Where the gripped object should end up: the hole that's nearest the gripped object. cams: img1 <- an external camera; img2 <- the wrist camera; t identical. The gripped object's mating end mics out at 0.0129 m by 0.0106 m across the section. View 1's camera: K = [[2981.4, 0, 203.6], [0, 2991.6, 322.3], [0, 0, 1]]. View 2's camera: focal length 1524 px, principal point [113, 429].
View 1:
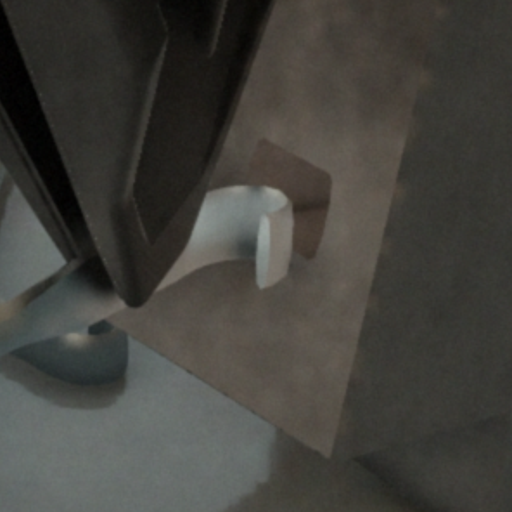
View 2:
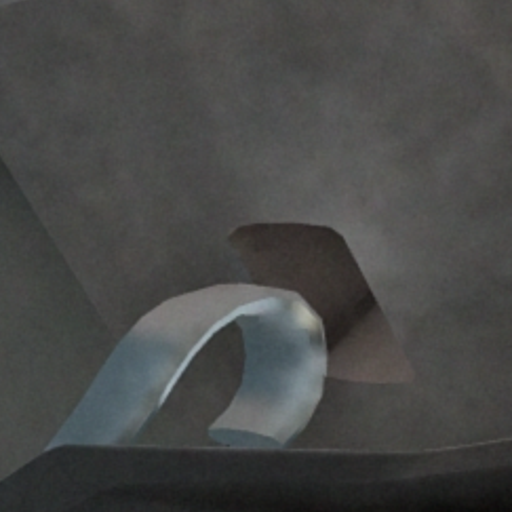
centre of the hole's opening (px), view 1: [286, 198]
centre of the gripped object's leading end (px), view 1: [274, 223]
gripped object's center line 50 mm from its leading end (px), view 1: [48, 333]
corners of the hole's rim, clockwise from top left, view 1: [256, 134], [335, 177], [316, 264], [238, 219]
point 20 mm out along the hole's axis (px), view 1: [181, 219]
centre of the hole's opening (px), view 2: [319, 304]
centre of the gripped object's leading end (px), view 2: [277, 302]
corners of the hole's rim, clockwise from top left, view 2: [219, 223], [335, 221], [422, 387], [305, 376]
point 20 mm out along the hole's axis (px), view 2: [146, 481]
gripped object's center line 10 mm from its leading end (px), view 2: [202, 402]
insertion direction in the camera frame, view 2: [0.66, -0.65, 0.39]
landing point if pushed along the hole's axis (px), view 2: [282, 297]
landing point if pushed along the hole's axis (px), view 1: [277, 222]
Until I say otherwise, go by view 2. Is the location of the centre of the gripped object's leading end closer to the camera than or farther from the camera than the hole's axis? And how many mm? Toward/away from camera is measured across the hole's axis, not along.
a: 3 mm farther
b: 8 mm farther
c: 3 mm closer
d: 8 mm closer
a
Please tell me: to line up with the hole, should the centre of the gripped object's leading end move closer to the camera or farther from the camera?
closer
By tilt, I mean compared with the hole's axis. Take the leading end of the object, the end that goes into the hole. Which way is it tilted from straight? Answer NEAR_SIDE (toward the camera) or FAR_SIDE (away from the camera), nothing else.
NEAR_SIDE
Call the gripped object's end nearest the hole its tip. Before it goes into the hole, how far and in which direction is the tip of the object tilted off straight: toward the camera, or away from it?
8° toward the camera
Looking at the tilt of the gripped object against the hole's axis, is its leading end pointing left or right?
left
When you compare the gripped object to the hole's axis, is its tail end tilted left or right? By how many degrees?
right, 8°
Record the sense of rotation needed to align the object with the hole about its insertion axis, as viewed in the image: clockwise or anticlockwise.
clockwise
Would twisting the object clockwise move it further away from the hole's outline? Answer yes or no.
No
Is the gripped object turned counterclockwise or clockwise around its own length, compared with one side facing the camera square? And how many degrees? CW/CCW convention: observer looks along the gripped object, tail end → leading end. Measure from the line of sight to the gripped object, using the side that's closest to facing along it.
clockwise, 26°
